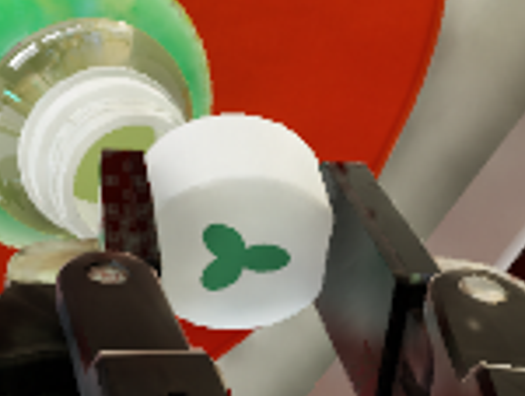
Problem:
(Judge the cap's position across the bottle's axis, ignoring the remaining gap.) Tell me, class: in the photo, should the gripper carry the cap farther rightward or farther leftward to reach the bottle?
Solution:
It should carry it farther leftward.
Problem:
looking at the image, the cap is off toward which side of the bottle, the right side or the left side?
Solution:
the right side
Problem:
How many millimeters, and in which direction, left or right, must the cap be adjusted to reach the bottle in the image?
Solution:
11 mm, left
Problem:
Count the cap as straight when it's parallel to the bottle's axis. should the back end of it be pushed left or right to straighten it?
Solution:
right
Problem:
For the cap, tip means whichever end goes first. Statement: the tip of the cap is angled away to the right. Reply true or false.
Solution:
true
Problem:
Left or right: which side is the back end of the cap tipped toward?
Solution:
Left
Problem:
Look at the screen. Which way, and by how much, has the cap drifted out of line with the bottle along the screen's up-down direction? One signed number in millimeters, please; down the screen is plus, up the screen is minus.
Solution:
-3 mm
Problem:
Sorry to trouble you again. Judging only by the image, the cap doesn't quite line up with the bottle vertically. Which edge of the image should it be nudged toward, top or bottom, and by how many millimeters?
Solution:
Bottom, 3 mm
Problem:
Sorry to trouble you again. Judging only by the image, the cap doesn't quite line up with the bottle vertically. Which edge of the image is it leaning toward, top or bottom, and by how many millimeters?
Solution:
Top, 3 mm
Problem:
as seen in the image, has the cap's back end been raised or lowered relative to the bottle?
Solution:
it's been lowered.
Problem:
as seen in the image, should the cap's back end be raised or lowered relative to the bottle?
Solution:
it should be raised.
